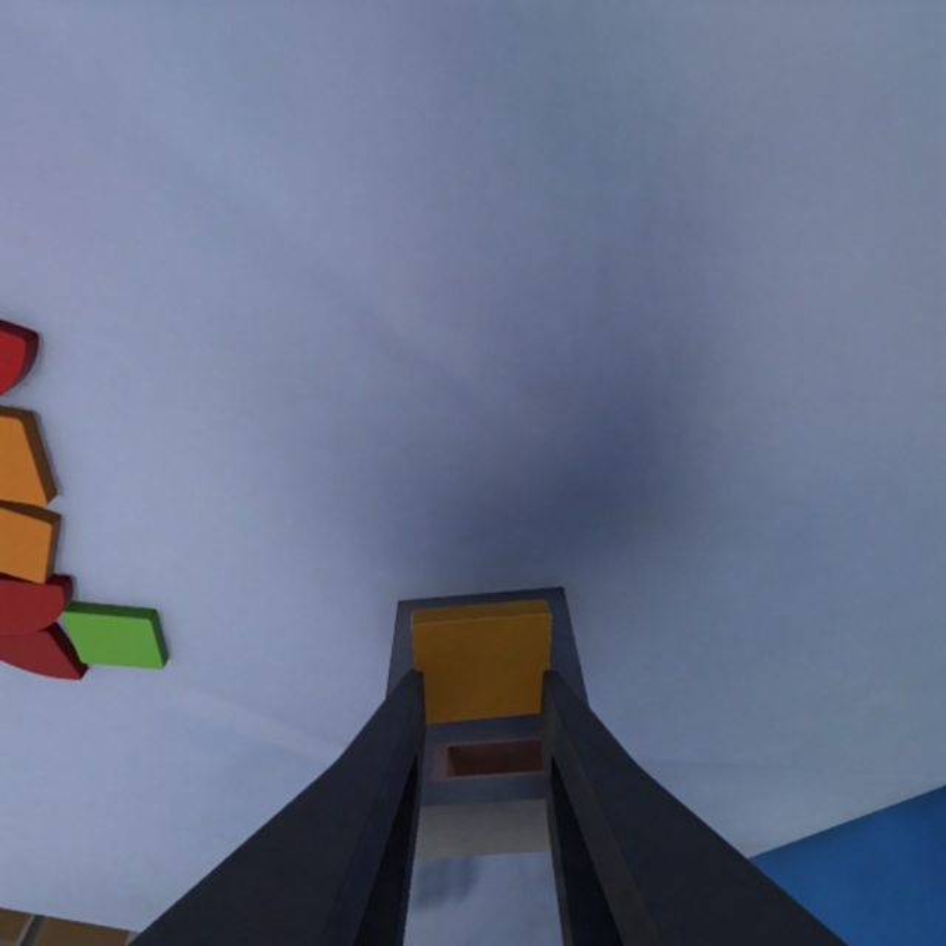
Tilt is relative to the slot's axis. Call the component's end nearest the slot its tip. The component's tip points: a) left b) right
a
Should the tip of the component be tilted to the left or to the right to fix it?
The tip should be tilted to the right.
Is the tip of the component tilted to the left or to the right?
The tip is tilted to the left.
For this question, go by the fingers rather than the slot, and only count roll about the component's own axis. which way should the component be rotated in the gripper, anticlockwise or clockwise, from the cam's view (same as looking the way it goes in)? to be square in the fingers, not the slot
clockwise
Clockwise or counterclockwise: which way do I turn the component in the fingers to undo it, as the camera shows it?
clockwise
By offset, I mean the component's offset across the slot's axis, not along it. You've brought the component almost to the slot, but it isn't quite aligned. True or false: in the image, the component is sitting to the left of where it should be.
True
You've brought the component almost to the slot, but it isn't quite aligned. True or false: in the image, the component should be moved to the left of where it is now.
False
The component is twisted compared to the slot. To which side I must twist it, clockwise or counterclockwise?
Clockwise
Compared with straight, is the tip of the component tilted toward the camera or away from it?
The tip is tilted 9° toward the camera.
